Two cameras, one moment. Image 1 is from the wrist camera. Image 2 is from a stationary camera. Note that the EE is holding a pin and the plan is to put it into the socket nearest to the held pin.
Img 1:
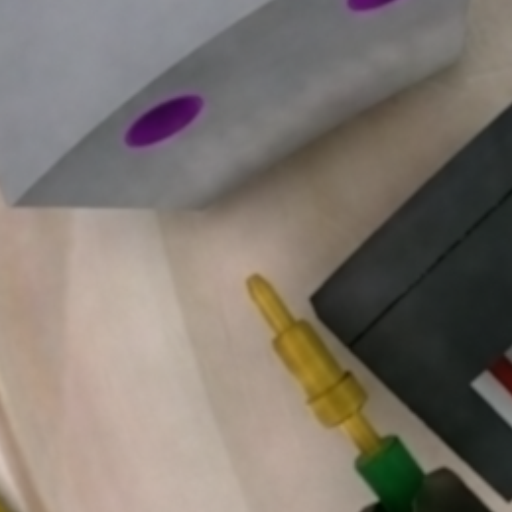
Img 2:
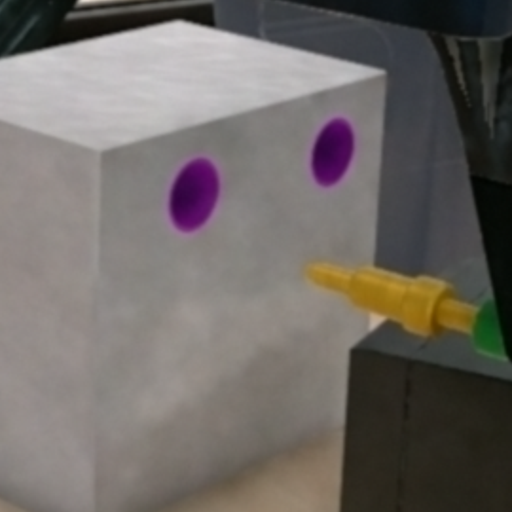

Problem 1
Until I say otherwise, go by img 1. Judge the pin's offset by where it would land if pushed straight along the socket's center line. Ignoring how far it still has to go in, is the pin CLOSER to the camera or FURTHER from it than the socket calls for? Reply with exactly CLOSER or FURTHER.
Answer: FURTHER
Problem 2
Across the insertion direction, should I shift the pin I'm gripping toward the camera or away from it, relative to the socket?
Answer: I should shift it toward the camera.
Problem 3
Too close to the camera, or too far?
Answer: Too far.
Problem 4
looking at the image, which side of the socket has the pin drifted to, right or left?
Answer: right
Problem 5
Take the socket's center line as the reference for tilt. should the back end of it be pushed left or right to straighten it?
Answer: left
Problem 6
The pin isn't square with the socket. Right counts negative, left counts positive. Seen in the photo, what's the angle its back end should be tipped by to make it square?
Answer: 4°
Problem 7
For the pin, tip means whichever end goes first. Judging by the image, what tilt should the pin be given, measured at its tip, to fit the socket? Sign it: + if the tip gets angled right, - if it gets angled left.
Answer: 4°
